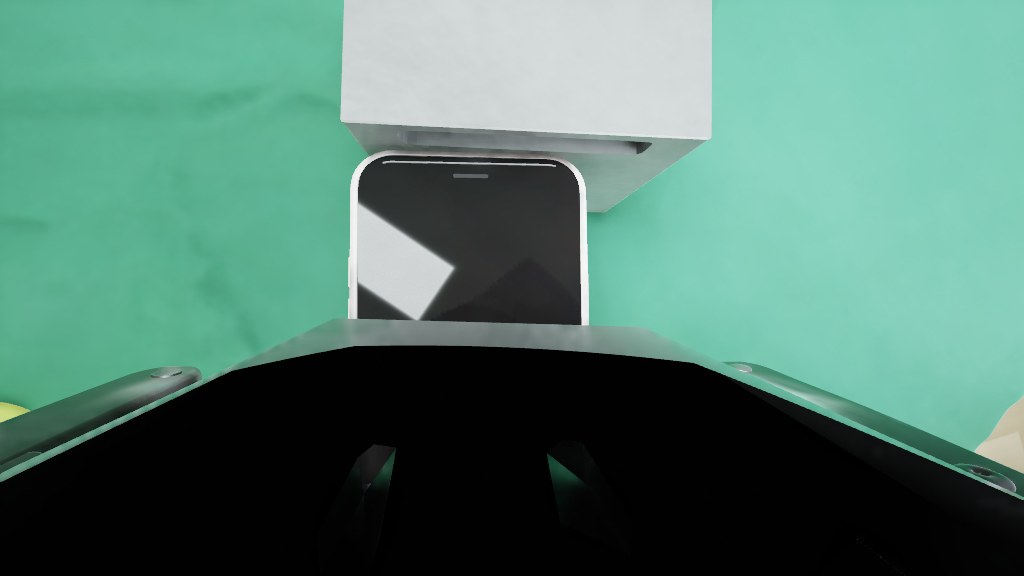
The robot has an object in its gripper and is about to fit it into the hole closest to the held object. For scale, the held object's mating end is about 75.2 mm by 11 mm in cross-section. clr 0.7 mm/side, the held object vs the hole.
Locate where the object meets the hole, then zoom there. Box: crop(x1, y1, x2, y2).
crop(180, 0, 750, 570)
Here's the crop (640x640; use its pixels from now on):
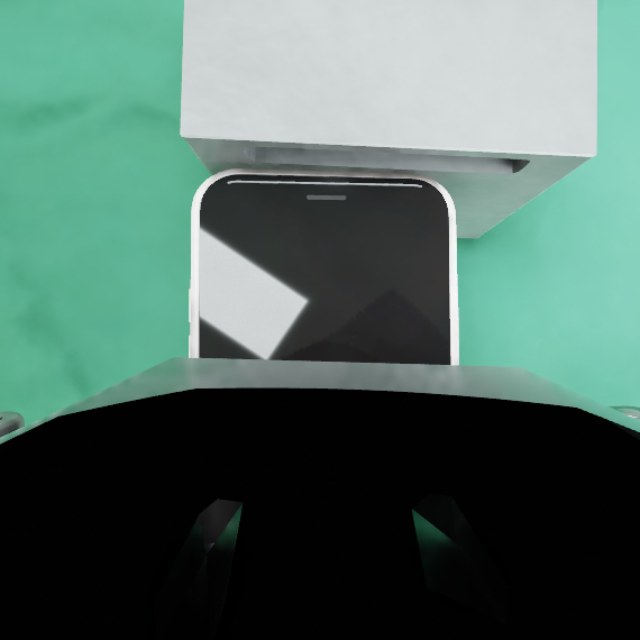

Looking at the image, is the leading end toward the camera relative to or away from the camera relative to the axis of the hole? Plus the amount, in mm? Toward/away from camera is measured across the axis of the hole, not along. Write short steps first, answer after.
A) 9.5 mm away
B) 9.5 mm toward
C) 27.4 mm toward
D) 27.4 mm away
Leading end at (326, 174), hole at (387, 161)
Gap along the axis ≈ 1.2 mm
Pushed straight in, it lands at (327, 170)
Its miss has a component of 11.6 px away from the camera
Scale that way ≈ 1.22 px/mm
Offset = 11.6 / 1.22 = 9.5 mm
Final answer: A

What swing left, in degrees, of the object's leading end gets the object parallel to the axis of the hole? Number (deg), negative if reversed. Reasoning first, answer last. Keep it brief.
Leading end at (326, 174)
30 mm back along its center line: (326, 277)
If it were straight, that would be at (324, 277)
The difference has a component of 2.1 px right
At about 3.48 px/mm, that's 2.1 / 3.48 = 0.6 mm
Its back end leans asin(0.6 / 30) = 1° that way, so its leading end points left
Final answer: -1

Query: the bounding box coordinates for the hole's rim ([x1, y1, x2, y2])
[243, 145, 532, 174]

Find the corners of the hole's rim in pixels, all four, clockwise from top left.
(243, 145), (532, 159), (516, 174), (251, 162)

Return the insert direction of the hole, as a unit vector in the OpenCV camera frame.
[0.02, -1.00, 0.03]

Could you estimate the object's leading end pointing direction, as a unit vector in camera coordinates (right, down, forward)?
[0.00, -1.00, 0.04]

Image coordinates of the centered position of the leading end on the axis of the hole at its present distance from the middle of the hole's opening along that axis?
(387, 165)
